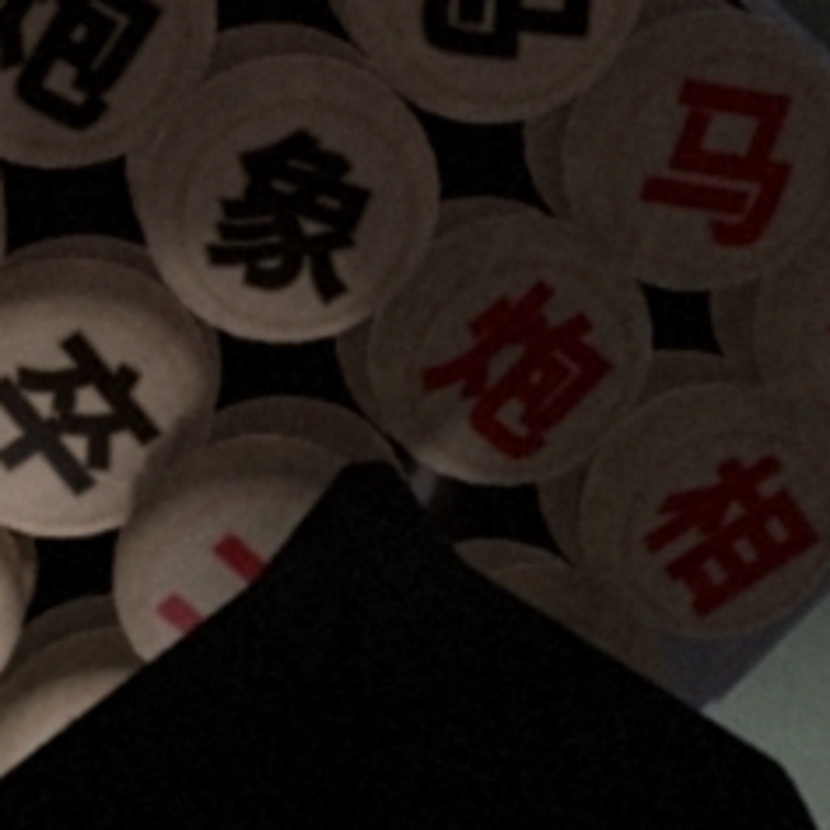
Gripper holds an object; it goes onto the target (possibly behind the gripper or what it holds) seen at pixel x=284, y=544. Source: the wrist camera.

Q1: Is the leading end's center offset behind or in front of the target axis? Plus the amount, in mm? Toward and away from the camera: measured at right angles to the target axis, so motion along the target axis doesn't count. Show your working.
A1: Leading end at (260, 548), target at (284, 544)
Gap along the axis ≈ 8.2 mm
Pushed straight on, it lands at (248, 502)
Its miss has a component of 50.0 px toward the viewer
Scale that way ≈ 8.96 px/mm
Offset = 50.0 / 8.96 = 5.6 mm
=> 5.6 mm in front
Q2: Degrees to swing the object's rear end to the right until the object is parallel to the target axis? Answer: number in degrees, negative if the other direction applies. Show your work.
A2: Leading end at (260, 548)
10 mm back along its center line: (264, 612)
If it were straight, that would be at (275, 610)
The difference has a component of 10.7 px to the left
At about 11.47 px/mm, that's 10.7 / 11.47 = 0.9 mm
Its rear end leans asin(0.9 / 10) = 5° that way, so its leading end points to the right
=> +5
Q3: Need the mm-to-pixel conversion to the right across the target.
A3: 10.2
